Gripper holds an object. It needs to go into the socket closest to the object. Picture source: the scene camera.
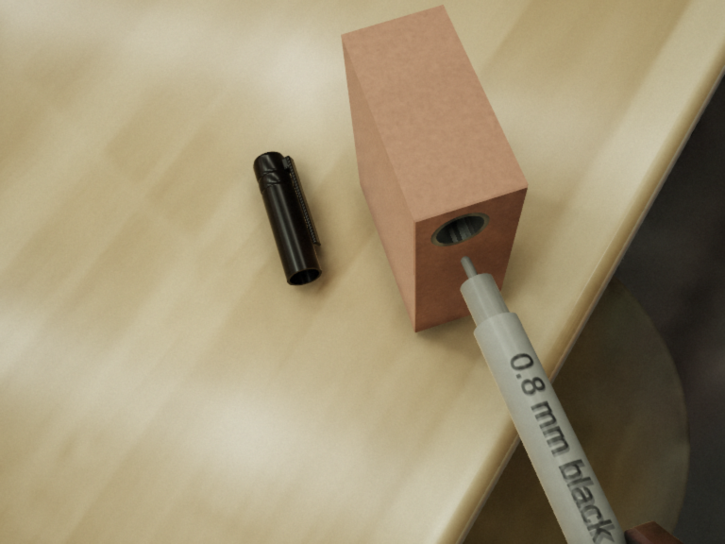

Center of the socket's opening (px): (460, 229)
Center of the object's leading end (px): (464, 257)
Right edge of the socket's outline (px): (484, 220)
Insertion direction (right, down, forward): [-0.30, -0.86, 0.40]
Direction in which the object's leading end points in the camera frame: [-0.32, -0.82, 0.49]
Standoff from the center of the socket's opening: 3.2 mm
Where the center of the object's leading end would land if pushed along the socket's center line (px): (459, 246)
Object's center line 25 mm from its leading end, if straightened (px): (500, 344)

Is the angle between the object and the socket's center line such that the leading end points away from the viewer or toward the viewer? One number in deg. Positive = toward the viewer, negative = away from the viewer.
-5.1

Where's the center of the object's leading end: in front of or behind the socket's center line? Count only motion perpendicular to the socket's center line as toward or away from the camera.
Behind

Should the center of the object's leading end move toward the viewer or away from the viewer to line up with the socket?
Toward

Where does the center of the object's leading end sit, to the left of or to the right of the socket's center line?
Left

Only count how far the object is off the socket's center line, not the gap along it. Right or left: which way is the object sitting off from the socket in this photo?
left
